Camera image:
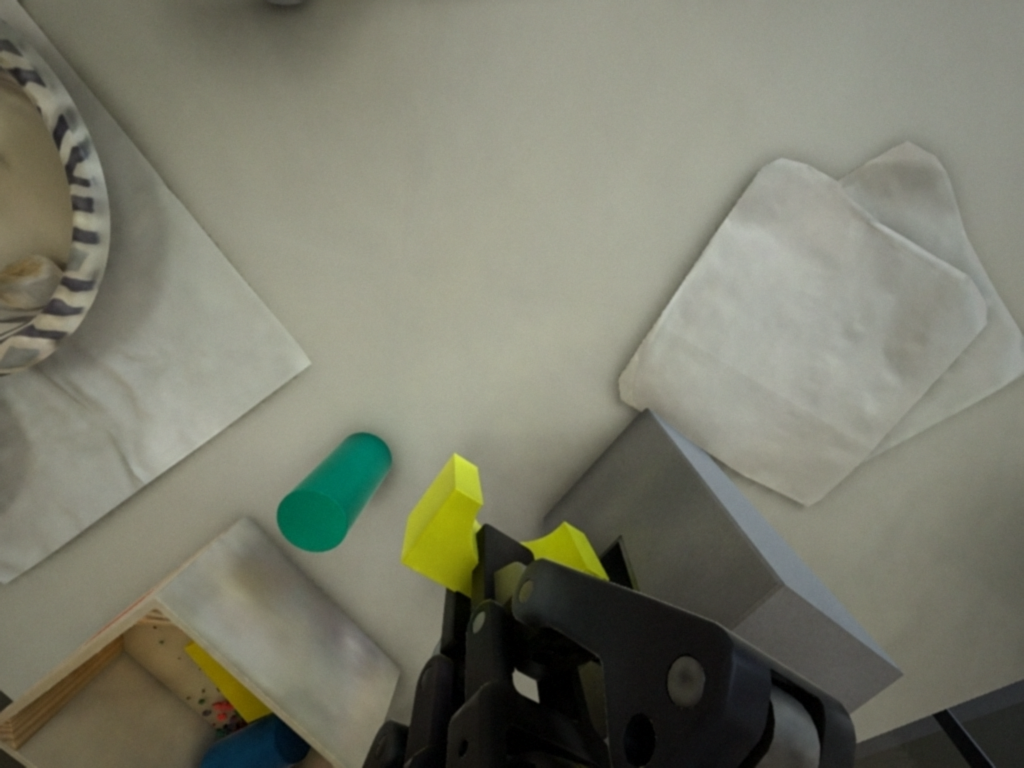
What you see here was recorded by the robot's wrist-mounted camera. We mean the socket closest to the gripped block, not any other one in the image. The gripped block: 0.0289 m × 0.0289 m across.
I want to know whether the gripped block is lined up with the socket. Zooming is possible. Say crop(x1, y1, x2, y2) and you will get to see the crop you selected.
crop(350, 408, 710, 768)
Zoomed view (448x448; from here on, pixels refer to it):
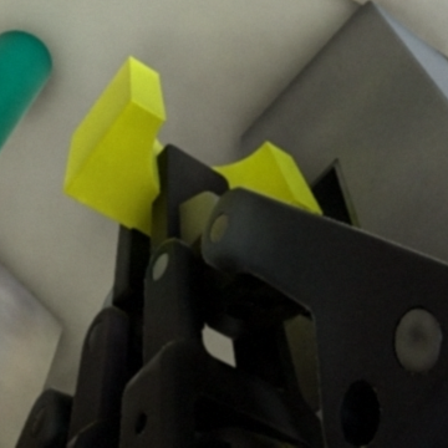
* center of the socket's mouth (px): (306, 241)
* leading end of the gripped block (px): (275, 221)
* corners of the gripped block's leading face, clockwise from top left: (290, 155), (323, 214), (257, 298), (235, 226)
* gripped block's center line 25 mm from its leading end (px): (206, 180)
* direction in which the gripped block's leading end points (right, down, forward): [0.80, 0.55, 0.23]
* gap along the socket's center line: 7 mm
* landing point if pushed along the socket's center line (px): (293, 233)
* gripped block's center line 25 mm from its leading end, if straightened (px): (206, 173)
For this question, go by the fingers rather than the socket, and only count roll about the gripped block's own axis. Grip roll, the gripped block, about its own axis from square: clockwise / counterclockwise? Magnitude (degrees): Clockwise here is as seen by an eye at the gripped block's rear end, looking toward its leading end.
7.5 degrees counterclockwise
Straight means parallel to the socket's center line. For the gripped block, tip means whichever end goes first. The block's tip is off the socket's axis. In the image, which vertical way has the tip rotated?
Up
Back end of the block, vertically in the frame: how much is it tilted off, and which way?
3.7°, down
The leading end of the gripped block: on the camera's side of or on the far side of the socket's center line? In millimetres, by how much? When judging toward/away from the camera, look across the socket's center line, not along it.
8 mm to the far side
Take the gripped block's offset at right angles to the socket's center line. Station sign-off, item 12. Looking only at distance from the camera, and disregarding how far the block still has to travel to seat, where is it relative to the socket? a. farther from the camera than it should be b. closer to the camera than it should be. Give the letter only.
a
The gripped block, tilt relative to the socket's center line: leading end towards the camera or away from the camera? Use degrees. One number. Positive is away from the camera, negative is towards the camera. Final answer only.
5.0
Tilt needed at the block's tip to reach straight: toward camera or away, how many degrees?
Toward, 5.0°
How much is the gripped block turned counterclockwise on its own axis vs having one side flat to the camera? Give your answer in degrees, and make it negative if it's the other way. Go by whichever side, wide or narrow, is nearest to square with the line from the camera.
-23.9
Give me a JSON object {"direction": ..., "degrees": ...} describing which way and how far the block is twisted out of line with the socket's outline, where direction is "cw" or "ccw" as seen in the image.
{"direction": "ccw", "degrees": 9.1}
